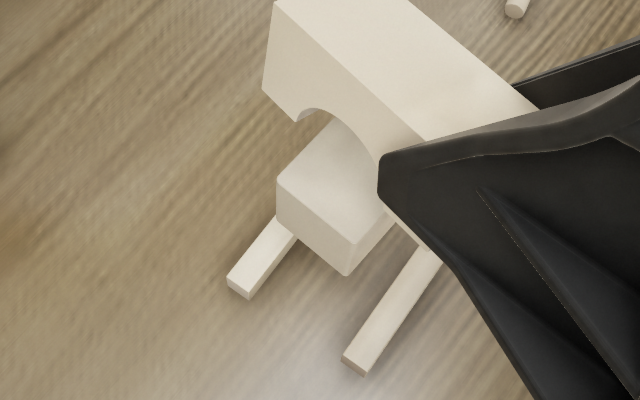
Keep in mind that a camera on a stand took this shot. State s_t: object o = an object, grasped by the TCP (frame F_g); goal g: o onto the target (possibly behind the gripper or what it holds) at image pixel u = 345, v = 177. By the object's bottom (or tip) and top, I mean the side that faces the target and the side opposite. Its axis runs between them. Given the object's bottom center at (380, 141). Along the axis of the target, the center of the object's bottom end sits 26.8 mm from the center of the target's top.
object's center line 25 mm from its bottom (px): (404, 71)
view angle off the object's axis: 43°
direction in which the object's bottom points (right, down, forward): [-0.16, 0.59, 0.79]
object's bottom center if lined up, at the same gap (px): (354, 132)
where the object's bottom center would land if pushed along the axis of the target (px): (368, 185)
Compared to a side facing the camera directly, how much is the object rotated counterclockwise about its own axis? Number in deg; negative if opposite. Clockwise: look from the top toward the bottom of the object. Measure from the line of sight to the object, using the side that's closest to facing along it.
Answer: -32
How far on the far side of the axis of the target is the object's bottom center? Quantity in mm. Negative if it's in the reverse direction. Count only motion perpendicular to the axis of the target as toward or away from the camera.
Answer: -0.8
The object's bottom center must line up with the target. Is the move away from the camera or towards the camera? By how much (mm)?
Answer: away, 0.8 mm
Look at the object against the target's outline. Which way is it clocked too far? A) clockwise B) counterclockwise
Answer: A
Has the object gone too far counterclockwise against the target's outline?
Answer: No
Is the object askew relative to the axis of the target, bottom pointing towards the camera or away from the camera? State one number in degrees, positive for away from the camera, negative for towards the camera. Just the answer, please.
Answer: -14
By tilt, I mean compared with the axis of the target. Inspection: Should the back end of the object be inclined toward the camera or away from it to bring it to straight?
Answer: The back end should be inclined 14° toward the camera.
